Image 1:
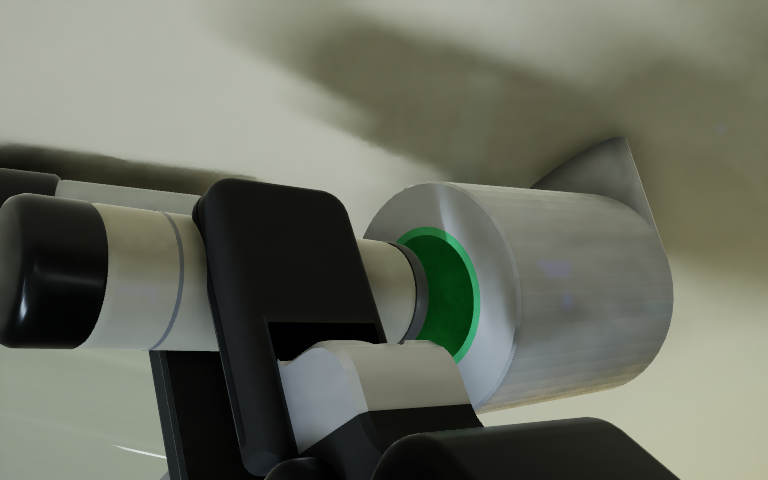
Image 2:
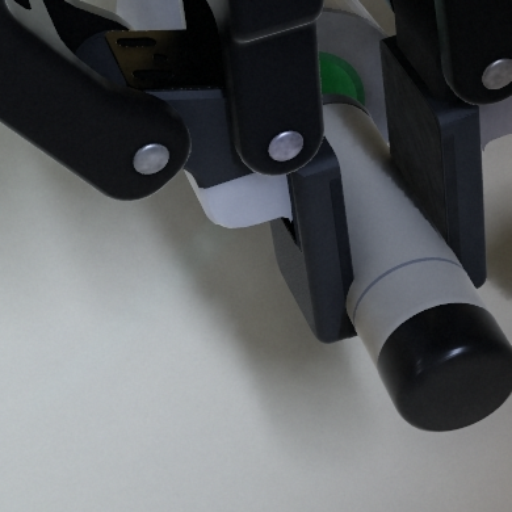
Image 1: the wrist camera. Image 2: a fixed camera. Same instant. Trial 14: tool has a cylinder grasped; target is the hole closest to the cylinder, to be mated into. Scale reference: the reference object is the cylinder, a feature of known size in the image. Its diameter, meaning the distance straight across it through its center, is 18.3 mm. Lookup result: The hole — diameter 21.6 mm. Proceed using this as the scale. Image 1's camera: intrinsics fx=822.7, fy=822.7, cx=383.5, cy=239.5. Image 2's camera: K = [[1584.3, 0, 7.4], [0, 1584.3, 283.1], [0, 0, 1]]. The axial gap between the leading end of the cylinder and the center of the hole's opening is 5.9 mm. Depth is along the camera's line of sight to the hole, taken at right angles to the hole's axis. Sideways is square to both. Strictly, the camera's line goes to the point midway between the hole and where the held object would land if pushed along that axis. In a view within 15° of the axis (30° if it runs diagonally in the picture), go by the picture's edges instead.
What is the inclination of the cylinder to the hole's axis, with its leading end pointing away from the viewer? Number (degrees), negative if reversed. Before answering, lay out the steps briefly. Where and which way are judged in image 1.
If it were straight, the cylinder would be seen about 48° from end-on
It's seen about 49° from end-on
Its back end leans 49 - 48 = 1° away from the viewer, so its leading end points toward the viewer
Answer: -1

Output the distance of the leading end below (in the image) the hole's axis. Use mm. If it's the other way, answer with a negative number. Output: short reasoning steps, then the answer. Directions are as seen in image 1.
Leading end at [391, 298], hole at [425, 300]
Gap along the axis ≈ 5.9 mm
Pushed straight in, it lands at [417, 297]
Its miss has a component of 3.2 px toward the top of the picture
Scale that way ≈ 6.02 px/mm
Offset = 3.2 / 6.02 = 0.5 mm
Answer: -0.5

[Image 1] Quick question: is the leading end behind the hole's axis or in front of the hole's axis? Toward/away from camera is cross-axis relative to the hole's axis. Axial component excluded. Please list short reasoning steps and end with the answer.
Image 1: leading end at [391, 298], hole at [425, 300]
Image 2: leading end at [317, 136], hole at [296, 115]
Let g be the gap along the axis, d the offset away from image 1's camera, and s the offset downward in image 1
s ≈ -0.5 mm
In image 1 it looks 5.5 mm out along the axis: 0.72 g + 0.7 d = 5.5
In image 2 it looks 0.9 mm across the axis (right is positive): 0.7 d + 0.71 s = 0.9
Solving: g = 5.9 mm, d = 1.8 mm
Answer: behind

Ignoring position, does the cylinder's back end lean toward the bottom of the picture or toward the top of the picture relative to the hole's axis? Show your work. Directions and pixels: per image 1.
Leading end at [391, 298]
50 mm back along its center line: [87, 275]
If it were straight, that would be at [87, 312]
The difference has a component of 37.3 px toward the top of the picture
At about 8.14 px/mm, that's 37.3 / 8.14 = 4.6 mm
Its back end leans asin(4.6 / 50) = 5° that way, so its leading end points toward the bottom of the picture
Answer: up
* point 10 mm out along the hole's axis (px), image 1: [379, 302]
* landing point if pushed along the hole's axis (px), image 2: [305, 118]
